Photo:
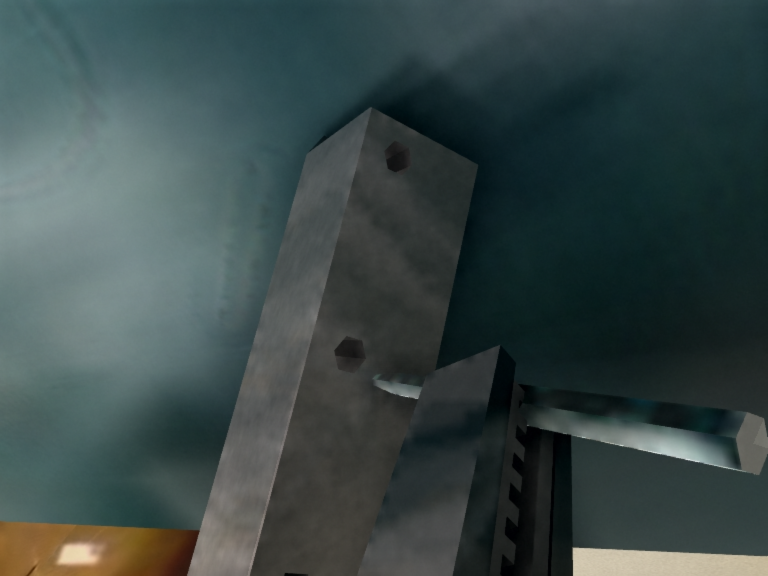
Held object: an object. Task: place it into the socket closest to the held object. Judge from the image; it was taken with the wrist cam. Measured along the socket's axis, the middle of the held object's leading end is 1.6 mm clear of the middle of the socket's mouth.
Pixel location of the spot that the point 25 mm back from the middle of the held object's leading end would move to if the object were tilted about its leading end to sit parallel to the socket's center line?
(457, 393)
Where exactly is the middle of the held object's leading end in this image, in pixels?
(377, 380)
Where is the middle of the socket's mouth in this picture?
(350, 354)
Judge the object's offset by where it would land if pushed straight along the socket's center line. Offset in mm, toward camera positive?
-6 mm
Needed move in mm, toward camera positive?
6 mm
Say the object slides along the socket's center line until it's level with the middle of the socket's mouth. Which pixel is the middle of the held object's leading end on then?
(373, 379)
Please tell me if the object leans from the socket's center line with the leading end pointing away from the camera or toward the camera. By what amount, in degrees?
0 degrees
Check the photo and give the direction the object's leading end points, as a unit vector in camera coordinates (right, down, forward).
[-0.51, 0.07, 0.86]
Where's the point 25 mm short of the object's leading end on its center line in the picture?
(457, 393)
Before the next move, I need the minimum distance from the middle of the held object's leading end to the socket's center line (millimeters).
7 mm
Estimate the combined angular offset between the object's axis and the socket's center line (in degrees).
0 degrees
